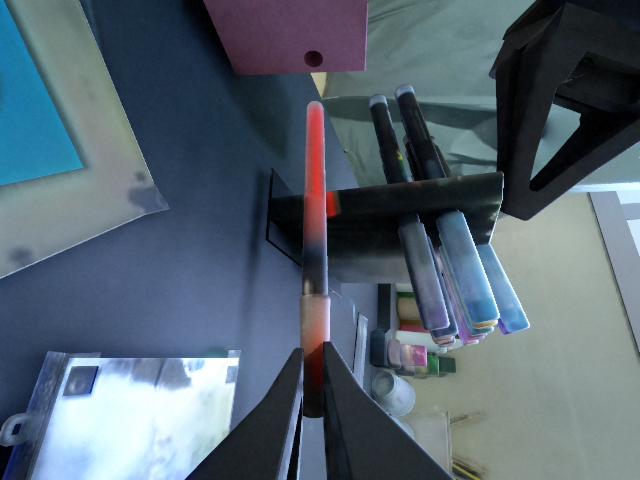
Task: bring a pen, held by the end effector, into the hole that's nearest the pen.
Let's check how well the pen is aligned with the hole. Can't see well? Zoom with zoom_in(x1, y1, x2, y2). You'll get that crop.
zoom_in(250, 10, 410, 170)
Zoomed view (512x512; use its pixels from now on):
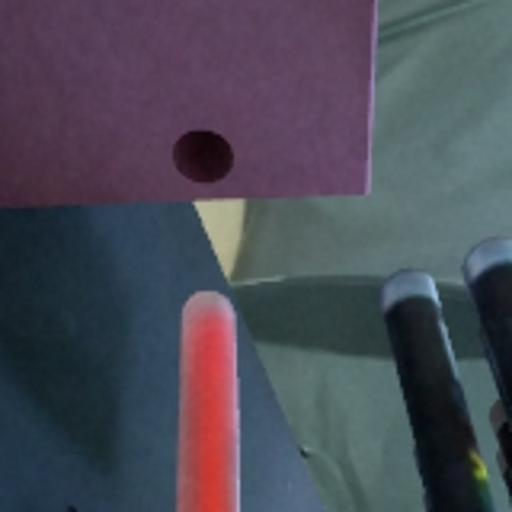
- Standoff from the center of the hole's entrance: 25.3 mm
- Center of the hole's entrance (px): (202, 157)

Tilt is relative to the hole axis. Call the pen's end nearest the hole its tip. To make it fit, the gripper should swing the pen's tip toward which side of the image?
Right

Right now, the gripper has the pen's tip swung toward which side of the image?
Left
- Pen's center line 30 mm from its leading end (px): (208, 481)

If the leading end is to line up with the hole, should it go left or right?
Left

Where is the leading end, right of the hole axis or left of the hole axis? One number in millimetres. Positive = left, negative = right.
-2.9
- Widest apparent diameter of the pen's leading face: 51 px
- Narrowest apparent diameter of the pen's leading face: 37 px
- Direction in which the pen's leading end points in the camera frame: [0.00, -0.95, 0.32]
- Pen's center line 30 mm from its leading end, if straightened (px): (192, 482)
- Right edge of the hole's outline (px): (233, 161)

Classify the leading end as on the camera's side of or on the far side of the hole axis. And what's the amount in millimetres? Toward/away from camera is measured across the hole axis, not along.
Far side, 2.3 mm

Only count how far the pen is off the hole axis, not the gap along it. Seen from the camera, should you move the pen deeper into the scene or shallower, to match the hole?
Shallower
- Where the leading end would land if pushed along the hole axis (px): (220, 172)
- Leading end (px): (208, 305)
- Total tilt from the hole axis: 4.1°
